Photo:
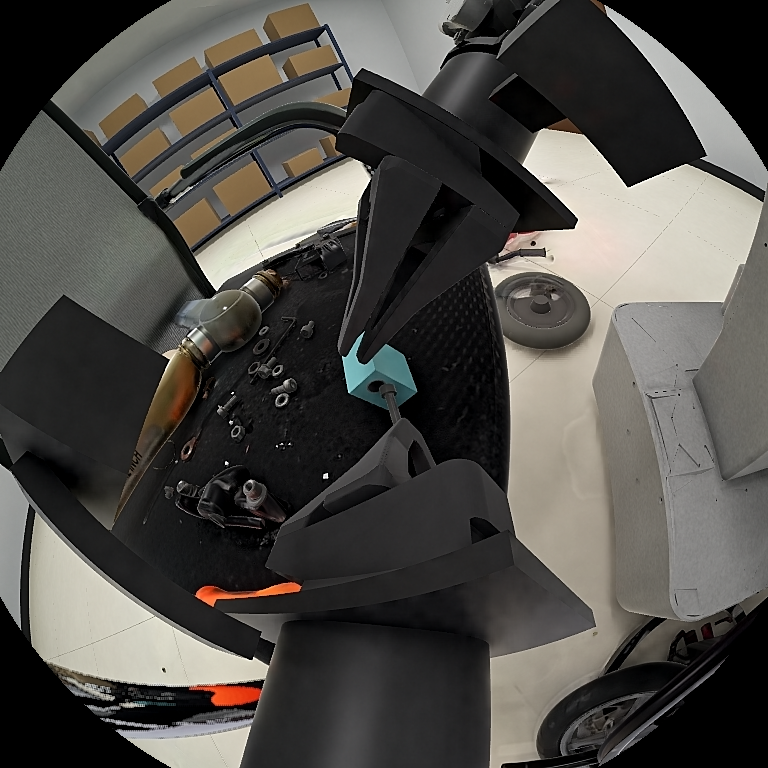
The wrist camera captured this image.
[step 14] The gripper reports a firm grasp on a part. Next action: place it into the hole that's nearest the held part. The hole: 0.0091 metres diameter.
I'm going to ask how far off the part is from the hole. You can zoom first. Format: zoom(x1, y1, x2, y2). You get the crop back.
zoom(340, 340, 440, 440)
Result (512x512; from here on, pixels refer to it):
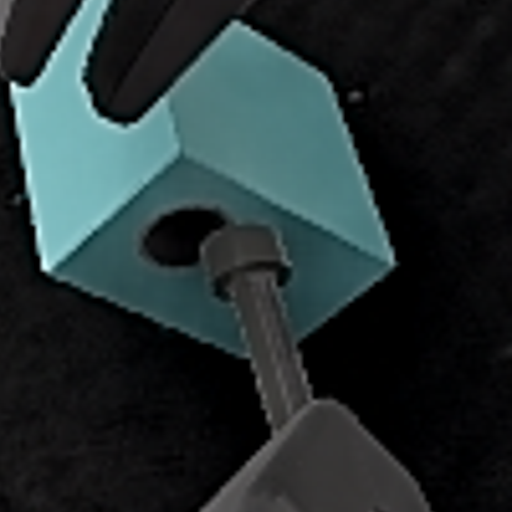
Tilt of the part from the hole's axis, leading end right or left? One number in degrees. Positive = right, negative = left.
-1
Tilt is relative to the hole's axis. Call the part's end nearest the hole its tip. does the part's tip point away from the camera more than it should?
no
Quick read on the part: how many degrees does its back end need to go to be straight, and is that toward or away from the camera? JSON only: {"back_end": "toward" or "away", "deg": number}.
{"back_end": "toward", "deg": 9}
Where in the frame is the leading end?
(238, 239)
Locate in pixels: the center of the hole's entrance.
(186, 237)
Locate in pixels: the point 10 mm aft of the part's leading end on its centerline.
(263, 323)
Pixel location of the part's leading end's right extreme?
(277, 228)
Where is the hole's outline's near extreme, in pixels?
(178, 209)
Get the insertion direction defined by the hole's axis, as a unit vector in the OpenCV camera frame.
[-0.21, -0.74, 0.64]
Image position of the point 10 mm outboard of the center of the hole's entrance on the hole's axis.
(206, 313)
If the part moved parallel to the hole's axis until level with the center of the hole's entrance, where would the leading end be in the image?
(233, 223)
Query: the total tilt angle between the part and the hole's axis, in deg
9
